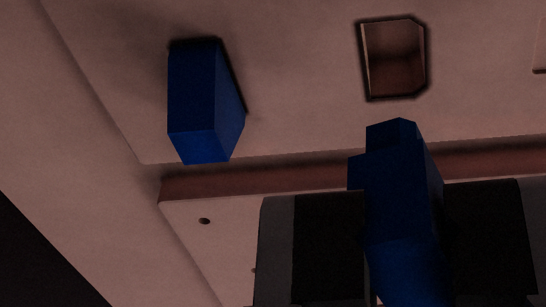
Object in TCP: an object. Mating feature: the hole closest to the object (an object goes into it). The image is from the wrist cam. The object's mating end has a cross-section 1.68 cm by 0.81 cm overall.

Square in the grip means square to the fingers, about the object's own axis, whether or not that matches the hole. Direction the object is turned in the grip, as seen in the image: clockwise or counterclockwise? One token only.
counterclockwise

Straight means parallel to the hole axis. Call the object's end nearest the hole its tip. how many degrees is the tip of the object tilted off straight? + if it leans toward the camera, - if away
-5.3°

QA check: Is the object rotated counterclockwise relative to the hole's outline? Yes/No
Yes

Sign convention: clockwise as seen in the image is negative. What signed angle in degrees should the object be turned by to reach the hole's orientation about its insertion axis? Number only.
-15.6

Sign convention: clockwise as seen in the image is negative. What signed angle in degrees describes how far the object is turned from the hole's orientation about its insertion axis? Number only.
15.6
